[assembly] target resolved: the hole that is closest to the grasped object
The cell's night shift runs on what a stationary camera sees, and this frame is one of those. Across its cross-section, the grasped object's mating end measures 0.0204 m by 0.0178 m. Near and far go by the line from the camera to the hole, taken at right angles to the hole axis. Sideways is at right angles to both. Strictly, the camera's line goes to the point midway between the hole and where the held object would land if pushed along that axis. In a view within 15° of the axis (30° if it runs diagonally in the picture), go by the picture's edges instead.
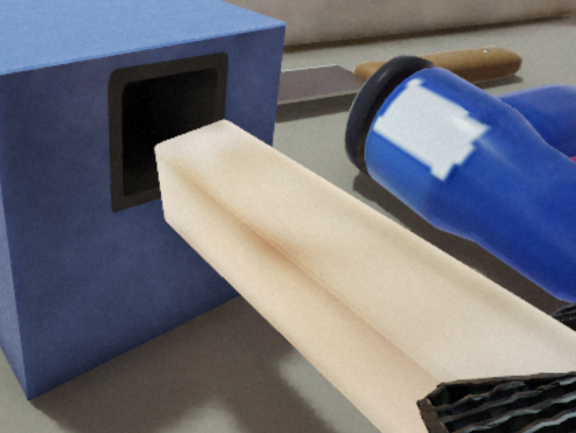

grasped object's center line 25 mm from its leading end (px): (268, 230)

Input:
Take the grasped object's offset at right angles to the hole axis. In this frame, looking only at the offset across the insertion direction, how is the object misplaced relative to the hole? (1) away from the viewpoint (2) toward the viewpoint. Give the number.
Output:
1

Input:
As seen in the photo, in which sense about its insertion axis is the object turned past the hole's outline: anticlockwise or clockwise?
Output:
anticlockwise

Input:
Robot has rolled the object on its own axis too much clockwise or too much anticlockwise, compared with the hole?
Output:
anticlockwise
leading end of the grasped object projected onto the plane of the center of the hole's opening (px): (177, 156)
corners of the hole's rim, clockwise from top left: (121, 84), (217, 64), (211, 169), (123, 199)

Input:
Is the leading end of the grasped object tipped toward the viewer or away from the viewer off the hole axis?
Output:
away

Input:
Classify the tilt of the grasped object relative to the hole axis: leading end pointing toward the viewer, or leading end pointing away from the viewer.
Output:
away
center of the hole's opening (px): (170, 131)
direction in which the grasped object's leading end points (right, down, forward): [-0.54, -0.39, 0.75]

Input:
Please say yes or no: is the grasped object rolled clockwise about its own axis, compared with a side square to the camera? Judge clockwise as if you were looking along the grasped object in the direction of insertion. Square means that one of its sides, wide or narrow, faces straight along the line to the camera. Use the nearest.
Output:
yes
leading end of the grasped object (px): (193, 168)

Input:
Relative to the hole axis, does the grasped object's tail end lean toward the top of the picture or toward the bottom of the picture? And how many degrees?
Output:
down, 2°

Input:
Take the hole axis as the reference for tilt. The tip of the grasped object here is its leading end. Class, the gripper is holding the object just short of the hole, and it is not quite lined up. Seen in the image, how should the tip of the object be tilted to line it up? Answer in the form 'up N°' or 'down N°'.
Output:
down 2°
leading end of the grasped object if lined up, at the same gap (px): (187, 142)
